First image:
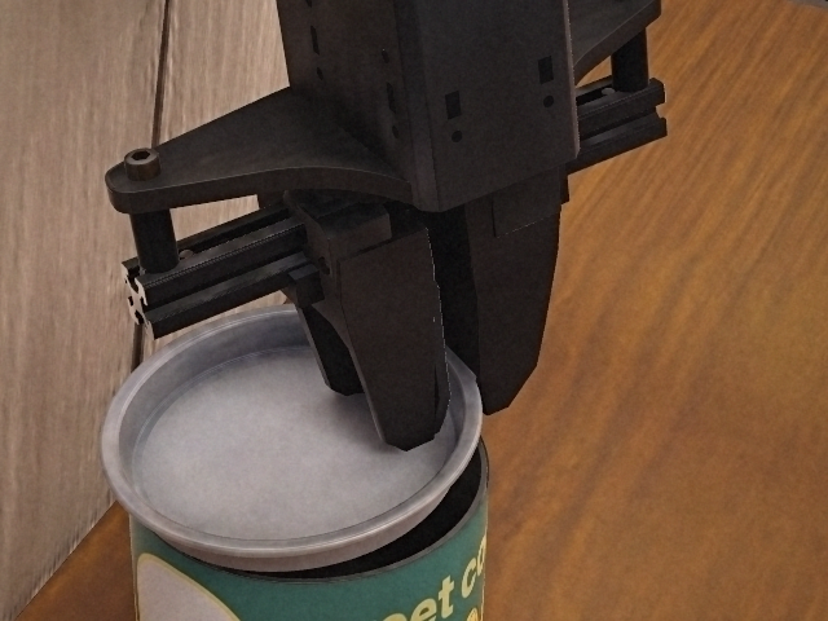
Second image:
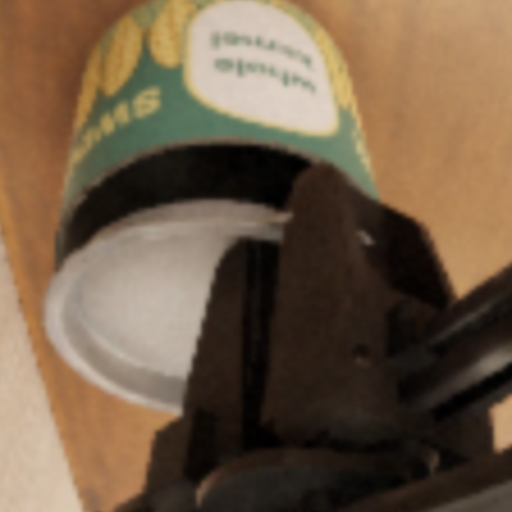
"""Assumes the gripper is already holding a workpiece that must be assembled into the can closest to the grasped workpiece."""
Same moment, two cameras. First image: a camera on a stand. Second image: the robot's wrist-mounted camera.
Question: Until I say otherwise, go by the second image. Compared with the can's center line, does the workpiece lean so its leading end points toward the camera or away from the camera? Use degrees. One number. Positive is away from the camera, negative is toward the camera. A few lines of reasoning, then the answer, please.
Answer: If it were straight, the workpiece would be seen about 50° from end-on
It's seen about 54° from end-on
Its back end leans 54 - 50 = 4° away from the camera, so its leading end points toward the camera
Final answer: -4
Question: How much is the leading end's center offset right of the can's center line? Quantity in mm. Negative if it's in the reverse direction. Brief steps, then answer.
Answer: Leading end at (221, 301), can at (221, 264)
Gap along the axis ≈ 5.6 mm
Pushed straight in, it lands at (220, 280)
Its miss has a component of 1.6 px left
Scale that way ≈ 5.11 px/mm
Offset = 1.6 / 5.11 = 0.3 mm
Final answer: -0.3
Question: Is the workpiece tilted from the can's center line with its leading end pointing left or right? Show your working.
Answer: Leading end at (221, 301)
10 mm back along its center line: (219, 344)
If it were straight, that would be at (223, 342)
The difference has a component of 4.1 px left
At about 5.39 px/mm, that's 4.1 / 5.39 = 0.8 mm
Its back end leans asin(0.8 / 10) = 5° that way, so its leading end points right
Final answer: Right
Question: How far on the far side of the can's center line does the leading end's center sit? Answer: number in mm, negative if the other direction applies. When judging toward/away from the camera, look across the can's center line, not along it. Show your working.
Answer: The second image: leading end at (221, 301), can at (221, 264)
The first image: leading end at (295, 455), can at (308, 465)
Let g be the gap along the axis, d the offset away from the second image's camera, and s the offset to the right in the second image
s ≈ -0.3 mm
In the second image it looks 7.2 mm out along the axis: 0.74 g + 0.68 d = 7.2
In the first image it looks 1.8 mm out along the axis: 0.77 g - 0.57 d - 0.28 s = 1.8
Solving: g = 5.6 mm, d = 4.5 mm
Final answer: 4.5
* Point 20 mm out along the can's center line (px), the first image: (307, 376)
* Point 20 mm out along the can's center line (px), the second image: (225, 345)
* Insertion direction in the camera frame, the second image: [-0.03, -0.60, 0.80]
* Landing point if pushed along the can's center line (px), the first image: (295, 480)
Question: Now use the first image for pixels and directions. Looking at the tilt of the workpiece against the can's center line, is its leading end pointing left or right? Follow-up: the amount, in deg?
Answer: Right, 6 degrees
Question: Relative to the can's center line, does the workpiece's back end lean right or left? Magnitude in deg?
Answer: Left, 6 degrees
